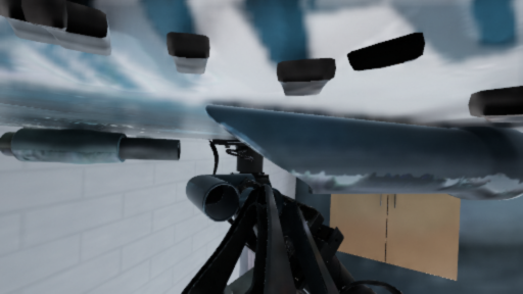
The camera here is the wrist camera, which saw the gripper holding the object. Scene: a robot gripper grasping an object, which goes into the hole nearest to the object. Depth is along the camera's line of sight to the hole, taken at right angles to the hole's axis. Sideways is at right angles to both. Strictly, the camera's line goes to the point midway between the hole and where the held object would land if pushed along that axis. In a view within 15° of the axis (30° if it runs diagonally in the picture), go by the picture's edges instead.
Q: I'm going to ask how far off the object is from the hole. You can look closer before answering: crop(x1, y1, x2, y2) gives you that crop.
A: crop(170, 140, 290, 260)
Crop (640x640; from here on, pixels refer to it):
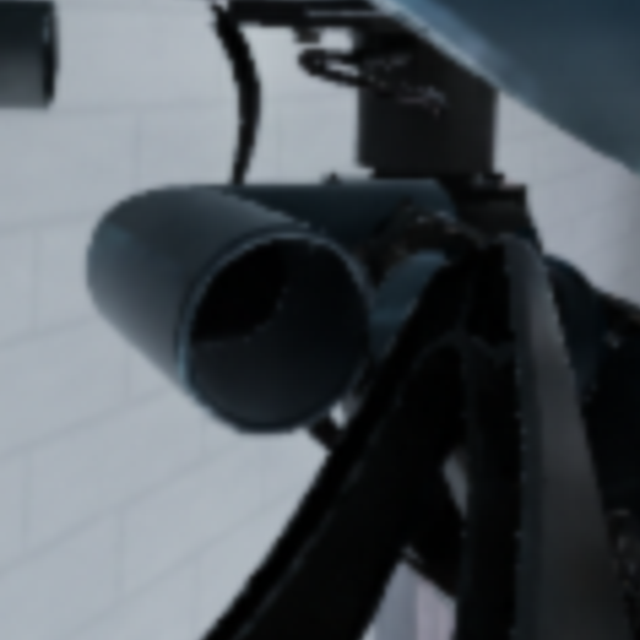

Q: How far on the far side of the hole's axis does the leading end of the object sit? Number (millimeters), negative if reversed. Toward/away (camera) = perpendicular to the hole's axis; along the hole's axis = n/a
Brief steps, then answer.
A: Leading end at (426, 326), hole at (281, 330)
Gap along the axis ≈ 8.4 mm
Pushed straight in, it lands at (398, 313)
Its miss has a component of 94.0 px farther from the camera
Scale that way ≈ 6.59 px/mm
Offset = 94.0 / 6.59 = 14.3 mm
So: 14.3

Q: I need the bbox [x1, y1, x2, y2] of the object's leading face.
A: [365, 253, 482, 401]

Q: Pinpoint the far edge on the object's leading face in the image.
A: (477, 355)

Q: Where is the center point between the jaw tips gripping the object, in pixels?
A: (561, 309)

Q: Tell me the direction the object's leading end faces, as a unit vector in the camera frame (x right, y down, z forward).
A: [-0.62, 0.14, 0.77]

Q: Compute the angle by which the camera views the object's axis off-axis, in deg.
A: 35

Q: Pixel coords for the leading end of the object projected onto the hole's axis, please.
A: (306, 346)
